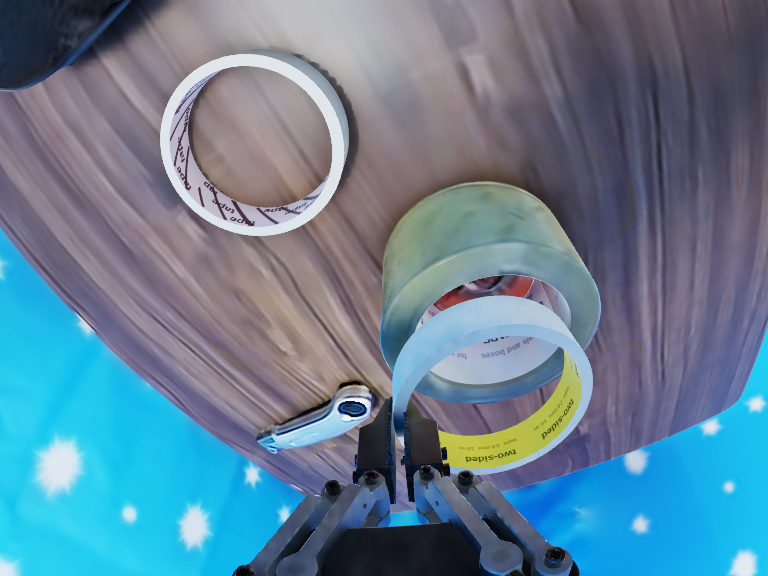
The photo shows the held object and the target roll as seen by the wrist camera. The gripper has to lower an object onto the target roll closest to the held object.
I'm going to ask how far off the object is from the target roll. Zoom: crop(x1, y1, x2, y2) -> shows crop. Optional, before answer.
crop(290, 130, 670, 510)
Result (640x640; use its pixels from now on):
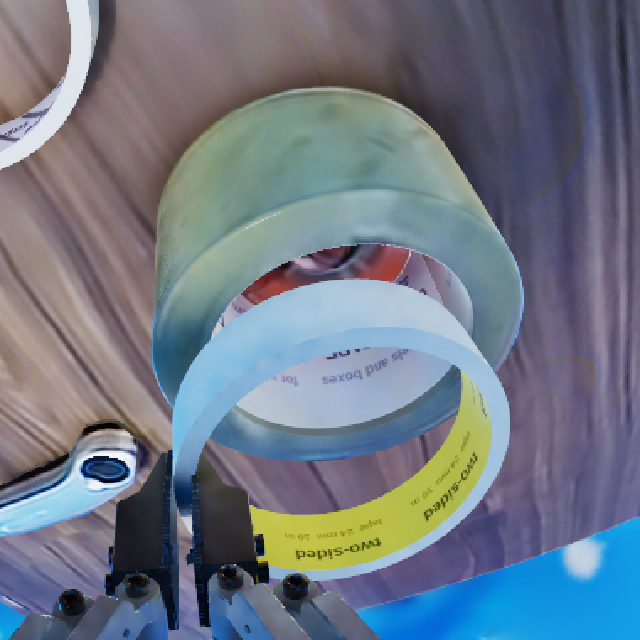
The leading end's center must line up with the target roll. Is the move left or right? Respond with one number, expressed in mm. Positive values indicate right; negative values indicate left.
7.8
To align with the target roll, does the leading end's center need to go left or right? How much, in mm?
7.8 mm right
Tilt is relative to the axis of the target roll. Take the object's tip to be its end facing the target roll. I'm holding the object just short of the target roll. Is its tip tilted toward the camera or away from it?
Away from the camera.
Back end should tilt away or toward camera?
away
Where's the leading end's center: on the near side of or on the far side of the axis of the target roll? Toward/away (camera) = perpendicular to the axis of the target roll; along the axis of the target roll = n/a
Far side
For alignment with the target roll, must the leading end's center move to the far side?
No
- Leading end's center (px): [331, 420]
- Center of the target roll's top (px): [344, 355]
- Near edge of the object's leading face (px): [297, 287]
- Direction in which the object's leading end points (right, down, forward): [0.00, -0.44, 0.90]
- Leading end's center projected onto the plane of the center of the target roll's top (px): [324, 383]
